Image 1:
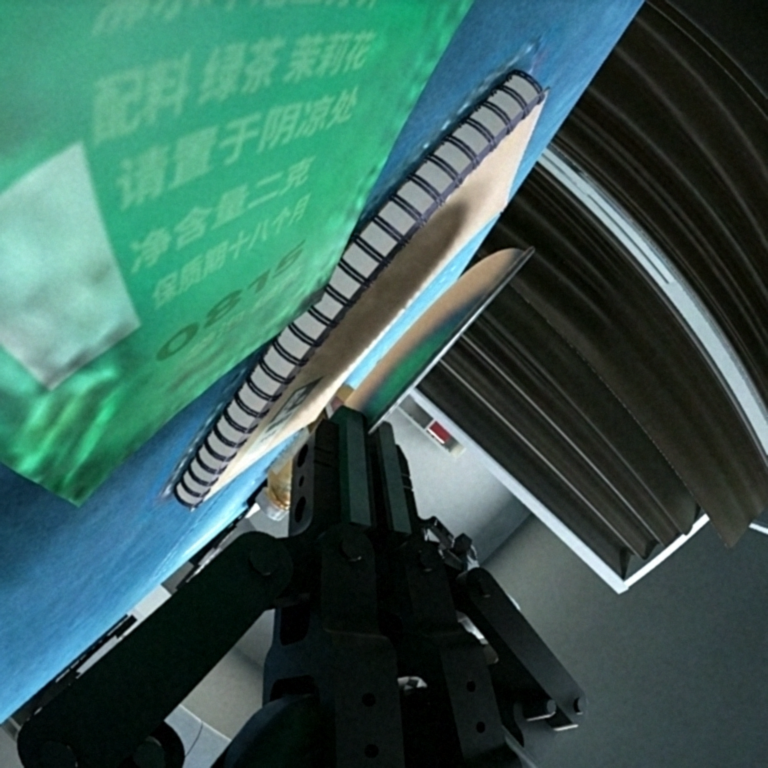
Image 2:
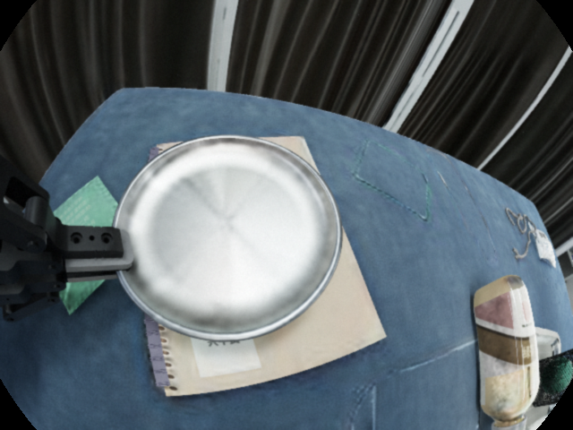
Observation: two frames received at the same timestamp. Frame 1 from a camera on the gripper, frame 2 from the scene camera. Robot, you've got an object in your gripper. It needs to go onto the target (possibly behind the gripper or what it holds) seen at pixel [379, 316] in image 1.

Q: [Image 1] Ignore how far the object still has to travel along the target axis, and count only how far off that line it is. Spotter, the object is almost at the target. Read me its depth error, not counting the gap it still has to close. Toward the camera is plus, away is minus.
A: +12.9 mm
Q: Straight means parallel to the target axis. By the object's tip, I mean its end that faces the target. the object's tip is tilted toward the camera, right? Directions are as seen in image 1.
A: no
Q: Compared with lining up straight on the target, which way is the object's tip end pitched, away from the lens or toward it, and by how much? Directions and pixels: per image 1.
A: Away from the lens, 3°
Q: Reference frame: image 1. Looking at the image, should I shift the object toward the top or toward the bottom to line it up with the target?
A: Shift it toward the top of the image.
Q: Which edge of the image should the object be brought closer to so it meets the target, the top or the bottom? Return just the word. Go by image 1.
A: top
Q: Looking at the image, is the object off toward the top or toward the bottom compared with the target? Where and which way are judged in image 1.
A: It's off toward the bottom of the image.
